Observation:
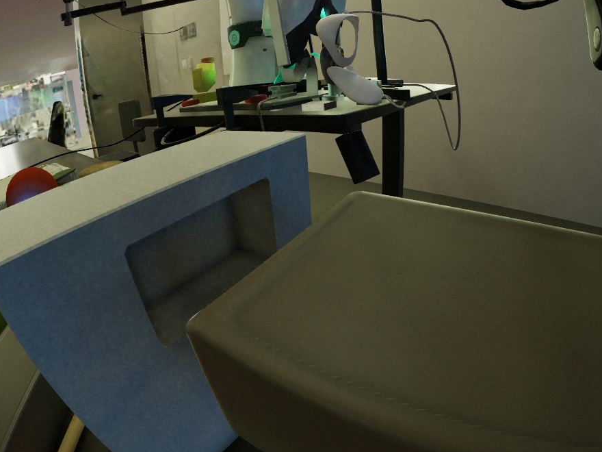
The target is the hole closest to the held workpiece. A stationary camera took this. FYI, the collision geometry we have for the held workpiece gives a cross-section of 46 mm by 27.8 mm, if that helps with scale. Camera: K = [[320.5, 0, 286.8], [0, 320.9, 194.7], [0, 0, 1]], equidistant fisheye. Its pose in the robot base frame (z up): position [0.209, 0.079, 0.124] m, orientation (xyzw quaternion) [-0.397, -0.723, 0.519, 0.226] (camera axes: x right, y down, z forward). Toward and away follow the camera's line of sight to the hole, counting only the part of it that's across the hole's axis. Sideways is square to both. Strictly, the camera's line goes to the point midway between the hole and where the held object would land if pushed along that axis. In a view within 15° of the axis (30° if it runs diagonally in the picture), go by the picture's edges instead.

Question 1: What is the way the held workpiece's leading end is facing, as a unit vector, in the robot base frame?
[-0.01, -1.00, 0.01]
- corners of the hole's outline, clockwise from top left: (122, 248), (268, 175), (278, 261), (163, 350)
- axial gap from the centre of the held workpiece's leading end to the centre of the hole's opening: 31.1 mm

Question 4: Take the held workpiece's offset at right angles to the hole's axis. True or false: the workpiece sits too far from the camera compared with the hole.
False

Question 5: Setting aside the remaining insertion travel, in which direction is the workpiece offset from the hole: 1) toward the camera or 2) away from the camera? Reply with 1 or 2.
1

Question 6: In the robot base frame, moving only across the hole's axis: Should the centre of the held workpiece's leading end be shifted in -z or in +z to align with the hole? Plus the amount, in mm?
5.1 mm -z
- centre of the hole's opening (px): (217, 257)
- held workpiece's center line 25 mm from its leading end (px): (428, 347)

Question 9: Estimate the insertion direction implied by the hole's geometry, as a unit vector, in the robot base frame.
[0.00, -1.00, 0.00]

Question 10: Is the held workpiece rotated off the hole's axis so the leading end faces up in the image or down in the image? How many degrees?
1° up

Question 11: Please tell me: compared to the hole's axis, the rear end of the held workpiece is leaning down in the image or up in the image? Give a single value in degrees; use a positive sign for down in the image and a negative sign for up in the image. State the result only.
1
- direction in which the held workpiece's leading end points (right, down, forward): [-0.80, -0.16, 0.57]
